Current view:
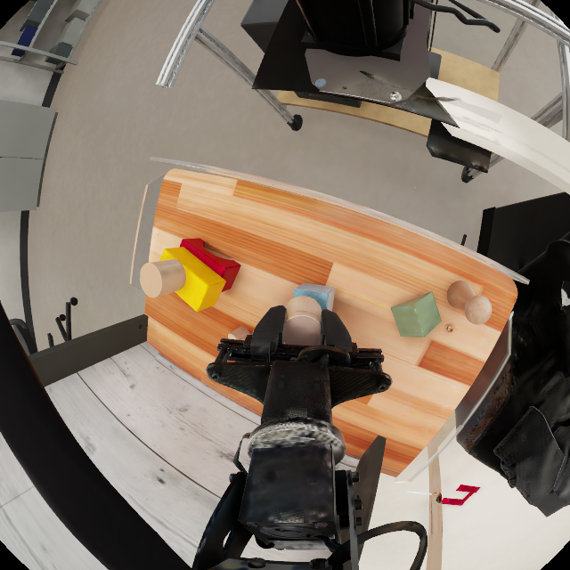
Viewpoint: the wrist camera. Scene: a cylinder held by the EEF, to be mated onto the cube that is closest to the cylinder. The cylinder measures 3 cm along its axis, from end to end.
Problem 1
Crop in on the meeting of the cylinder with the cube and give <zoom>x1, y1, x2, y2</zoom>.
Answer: <zoom>260, 260, 360, 360</zoom>
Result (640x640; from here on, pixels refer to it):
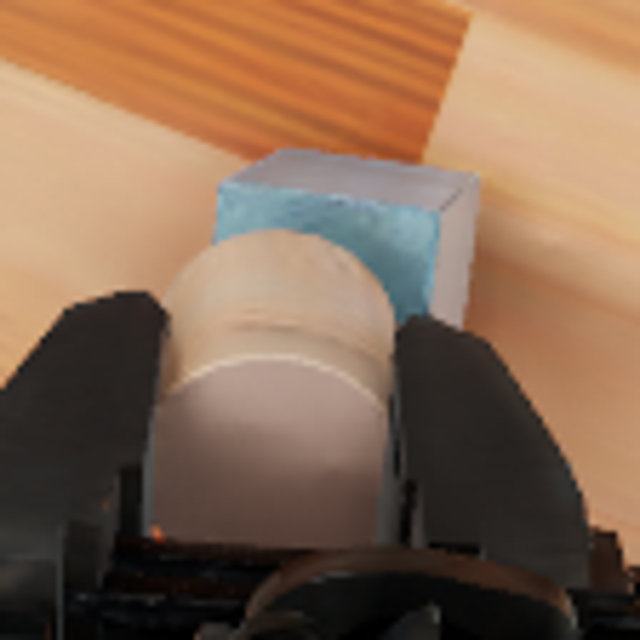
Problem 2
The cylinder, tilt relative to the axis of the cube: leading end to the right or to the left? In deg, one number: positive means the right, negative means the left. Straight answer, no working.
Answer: -15.6
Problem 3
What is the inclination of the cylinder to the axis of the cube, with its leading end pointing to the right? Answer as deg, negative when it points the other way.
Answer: -15.6
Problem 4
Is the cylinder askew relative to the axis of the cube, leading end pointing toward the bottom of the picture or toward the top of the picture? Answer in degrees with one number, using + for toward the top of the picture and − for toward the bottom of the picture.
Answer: 12.3
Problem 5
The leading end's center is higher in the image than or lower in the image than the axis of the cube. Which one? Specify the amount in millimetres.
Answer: 0.5 mm lower
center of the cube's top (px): [315, 311]
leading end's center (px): [276, 336]
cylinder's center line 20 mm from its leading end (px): [272, 423]
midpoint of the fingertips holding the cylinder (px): [272, 393]
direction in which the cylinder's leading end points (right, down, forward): [0.08, -0.39, 0.92]
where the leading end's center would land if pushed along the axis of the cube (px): [300, 314]
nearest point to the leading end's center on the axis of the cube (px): [292, 333]
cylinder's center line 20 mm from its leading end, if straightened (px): [223, 385]
